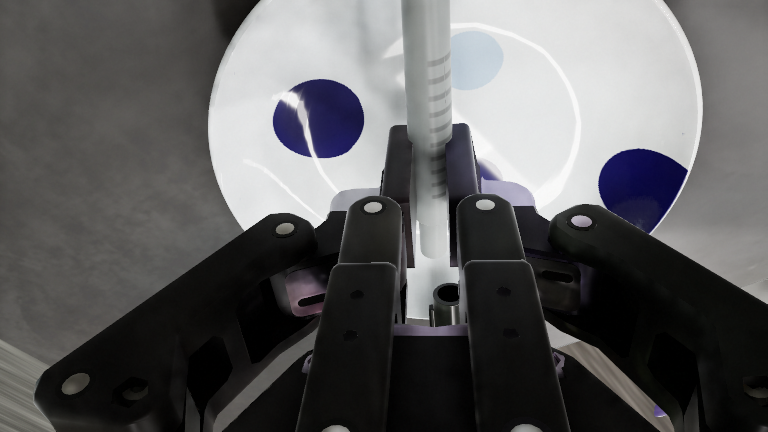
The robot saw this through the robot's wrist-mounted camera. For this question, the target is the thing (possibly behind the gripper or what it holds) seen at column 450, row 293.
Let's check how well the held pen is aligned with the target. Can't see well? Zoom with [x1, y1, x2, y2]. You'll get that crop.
[320, 120, 530, 330]
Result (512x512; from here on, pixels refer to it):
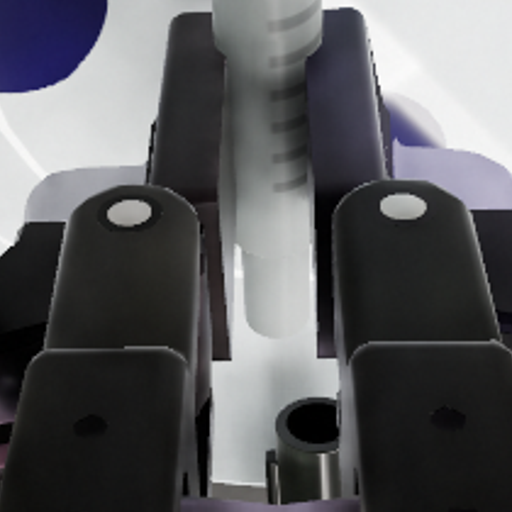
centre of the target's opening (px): [317, 422]
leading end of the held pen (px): [277, 312]
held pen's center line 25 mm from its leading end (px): [272, 184]
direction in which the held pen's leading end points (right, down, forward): [0.08, 0.65, 0.75]
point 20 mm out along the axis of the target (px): [315, 308]
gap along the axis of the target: 21.0 mm
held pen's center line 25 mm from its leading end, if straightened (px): [270, 148]
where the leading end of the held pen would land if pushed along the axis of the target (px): [281, 433]
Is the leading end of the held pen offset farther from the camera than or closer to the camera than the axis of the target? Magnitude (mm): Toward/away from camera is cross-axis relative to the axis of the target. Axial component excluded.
2.2 mm closer
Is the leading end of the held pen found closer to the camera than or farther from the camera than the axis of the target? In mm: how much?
2.2 mm closer
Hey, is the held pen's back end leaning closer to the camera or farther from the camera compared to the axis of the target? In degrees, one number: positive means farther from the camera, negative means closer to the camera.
-16
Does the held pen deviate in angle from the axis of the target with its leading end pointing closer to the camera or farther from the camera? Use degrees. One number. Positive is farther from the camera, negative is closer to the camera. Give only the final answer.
16
